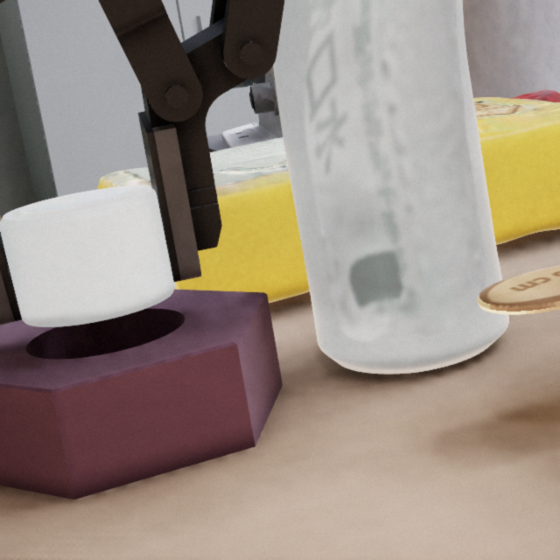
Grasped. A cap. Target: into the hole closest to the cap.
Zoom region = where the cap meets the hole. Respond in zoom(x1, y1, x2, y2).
zoom(0, 90, 340, 430)
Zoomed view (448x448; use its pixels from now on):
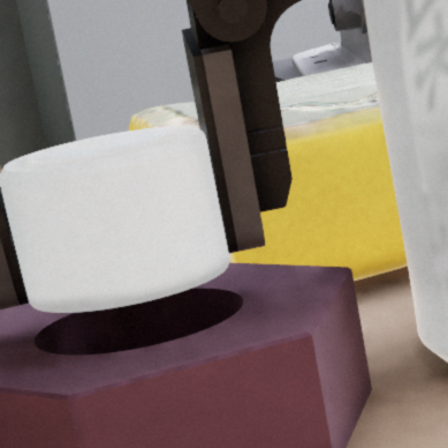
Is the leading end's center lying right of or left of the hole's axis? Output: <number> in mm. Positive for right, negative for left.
-0.3
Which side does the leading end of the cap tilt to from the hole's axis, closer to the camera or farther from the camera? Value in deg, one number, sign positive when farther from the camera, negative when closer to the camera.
-1
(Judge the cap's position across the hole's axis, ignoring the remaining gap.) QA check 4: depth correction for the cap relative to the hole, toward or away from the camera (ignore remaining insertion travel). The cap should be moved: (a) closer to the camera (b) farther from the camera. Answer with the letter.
b
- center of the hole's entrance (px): (139, 319)
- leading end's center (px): (130, 282)
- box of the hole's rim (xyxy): [34, 288, 243, 355]
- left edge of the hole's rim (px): (32, 341)
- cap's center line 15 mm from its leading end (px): (113, 202)
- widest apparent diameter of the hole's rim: 213 px
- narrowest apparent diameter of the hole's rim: 52 px
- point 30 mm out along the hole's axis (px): (106, 159)
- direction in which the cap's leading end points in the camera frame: [0.17, 0.96, 0.21]
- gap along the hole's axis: 7.4 mm
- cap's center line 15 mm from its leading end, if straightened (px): (114, 202)
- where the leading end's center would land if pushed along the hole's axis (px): (138, 322)
